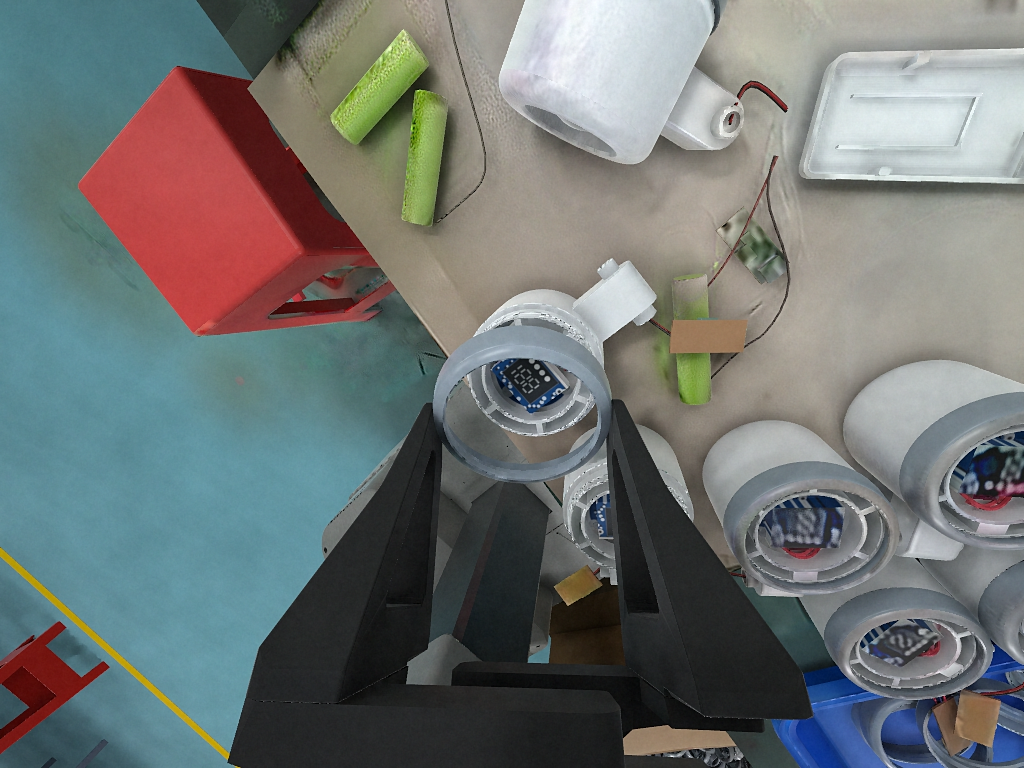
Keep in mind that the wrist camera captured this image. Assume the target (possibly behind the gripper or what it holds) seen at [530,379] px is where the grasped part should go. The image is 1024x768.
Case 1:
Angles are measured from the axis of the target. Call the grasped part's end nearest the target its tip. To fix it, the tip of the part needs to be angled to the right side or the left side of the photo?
It needs to be angled to the right side.

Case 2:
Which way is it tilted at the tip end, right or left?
left

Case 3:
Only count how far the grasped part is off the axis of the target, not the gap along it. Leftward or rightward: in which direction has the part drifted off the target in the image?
Rightward

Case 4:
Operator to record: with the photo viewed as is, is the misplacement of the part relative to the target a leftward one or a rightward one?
Rightward

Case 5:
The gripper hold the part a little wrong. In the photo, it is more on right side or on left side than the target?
Right side

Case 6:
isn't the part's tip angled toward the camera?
yes

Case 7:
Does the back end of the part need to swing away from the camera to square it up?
No
